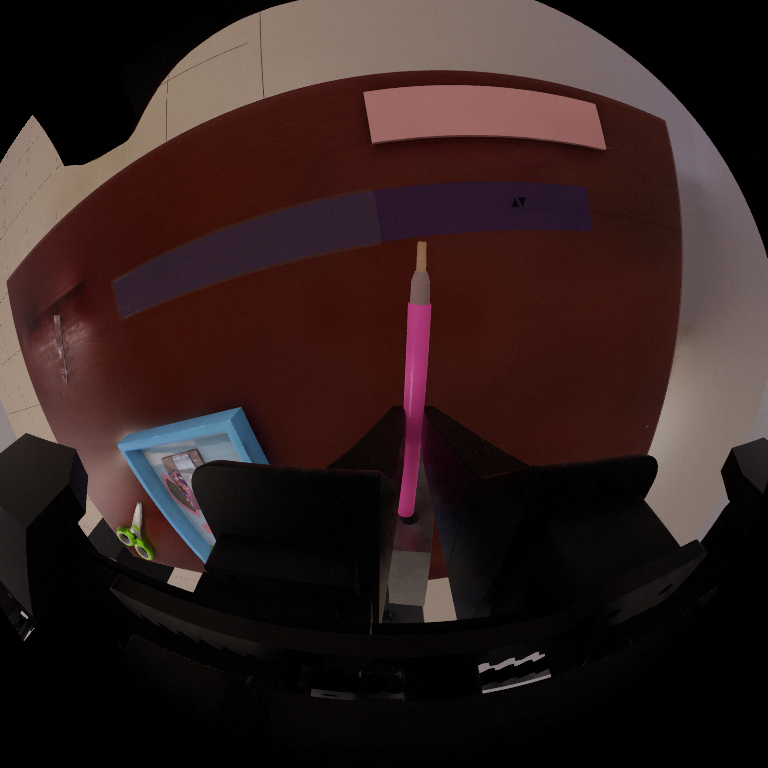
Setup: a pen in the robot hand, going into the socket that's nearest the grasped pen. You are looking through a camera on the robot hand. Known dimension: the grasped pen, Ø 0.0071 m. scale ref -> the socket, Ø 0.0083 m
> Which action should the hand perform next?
Tilt the pen's tail end 3° left, pivoting on its leading end. Move the pen 1.9 mm right and 2.0 mm closer to the camera. Then push it straight in.
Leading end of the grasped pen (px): (405, 511)
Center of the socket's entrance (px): (409, 517)
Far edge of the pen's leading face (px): (405, 505)
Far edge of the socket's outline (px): (409, 511)
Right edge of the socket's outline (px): (419, 517)
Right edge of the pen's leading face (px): (413, 511)
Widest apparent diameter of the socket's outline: 19 px
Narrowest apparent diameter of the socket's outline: 14 px
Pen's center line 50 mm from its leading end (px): (413, 415)
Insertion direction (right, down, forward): [0.04, 0.92, 0.40]
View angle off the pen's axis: 42°
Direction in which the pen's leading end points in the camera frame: [-0.02, 0.91, 0.41]
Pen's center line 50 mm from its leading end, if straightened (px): (405, 414)
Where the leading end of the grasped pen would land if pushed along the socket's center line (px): (405, 514)
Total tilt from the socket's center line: 3°
